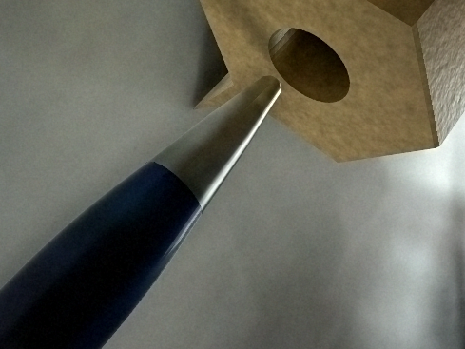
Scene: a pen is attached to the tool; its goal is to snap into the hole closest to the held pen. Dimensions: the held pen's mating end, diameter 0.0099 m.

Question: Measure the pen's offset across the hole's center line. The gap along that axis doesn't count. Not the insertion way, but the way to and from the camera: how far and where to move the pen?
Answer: 4.0 mm closer to the camera

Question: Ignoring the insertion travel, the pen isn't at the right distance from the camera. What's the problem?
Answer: It's too far from the camera.

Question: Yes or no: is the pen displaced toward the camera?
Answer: No

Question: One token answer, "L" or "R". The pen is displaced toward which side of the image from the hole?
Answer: L

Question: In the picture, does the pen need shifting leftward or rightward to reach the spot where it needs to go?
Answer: It needs shifting rightward.

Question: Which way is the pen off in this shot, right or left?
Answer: It's off to the left.
